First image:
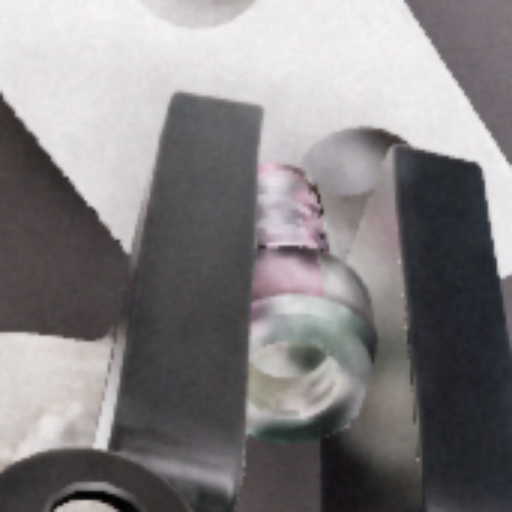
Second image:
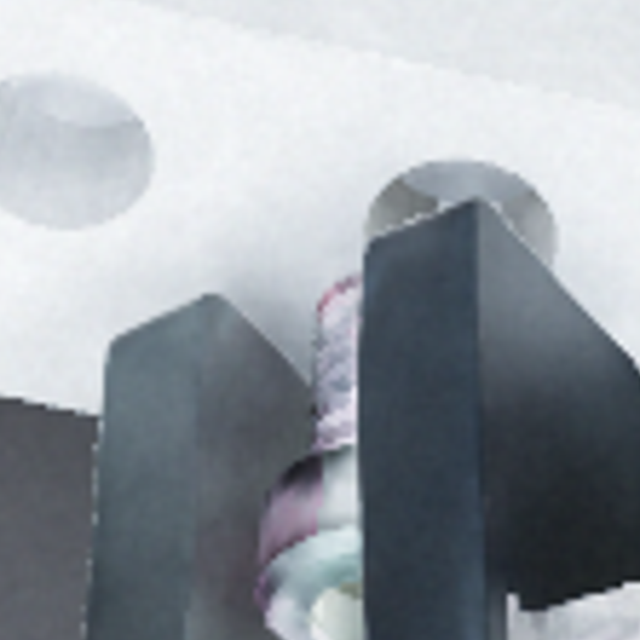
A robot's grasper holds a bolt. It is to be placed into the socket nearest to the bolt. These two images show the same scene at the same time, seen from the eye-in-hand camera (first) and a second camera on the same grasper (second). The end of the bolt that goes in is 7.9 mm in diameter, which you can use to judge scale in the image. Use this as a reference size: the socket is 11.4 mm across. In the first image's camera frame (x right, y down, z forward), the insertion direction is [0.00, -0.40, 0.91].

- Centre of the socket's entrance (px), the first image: (359, 189)
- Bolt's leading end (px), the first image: (274, 204)
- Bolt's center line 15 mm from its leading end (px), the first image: (284, 307)
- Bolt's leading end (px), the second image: (381, 318)
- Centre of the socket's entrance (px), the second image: (460, 236)
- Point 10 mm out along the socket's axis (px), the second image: (452, 346)
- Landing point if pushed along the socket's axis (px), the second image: (382, 307)
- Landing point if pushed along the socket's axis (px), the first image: (273, 198)

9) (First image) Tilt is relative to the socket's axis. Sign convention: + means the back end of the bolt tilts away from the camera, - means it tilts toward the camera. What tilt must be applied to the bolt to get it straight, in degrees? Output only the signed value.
-5

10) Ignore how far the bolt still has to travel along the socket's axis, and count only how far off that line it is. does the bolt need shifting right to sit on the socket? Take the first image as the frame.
yes

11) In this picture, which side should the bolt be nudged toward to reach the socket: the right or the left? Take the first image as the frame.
It should be nudged toward the right.

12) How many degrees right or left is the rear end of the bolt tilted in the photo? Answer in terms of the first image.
2° left.
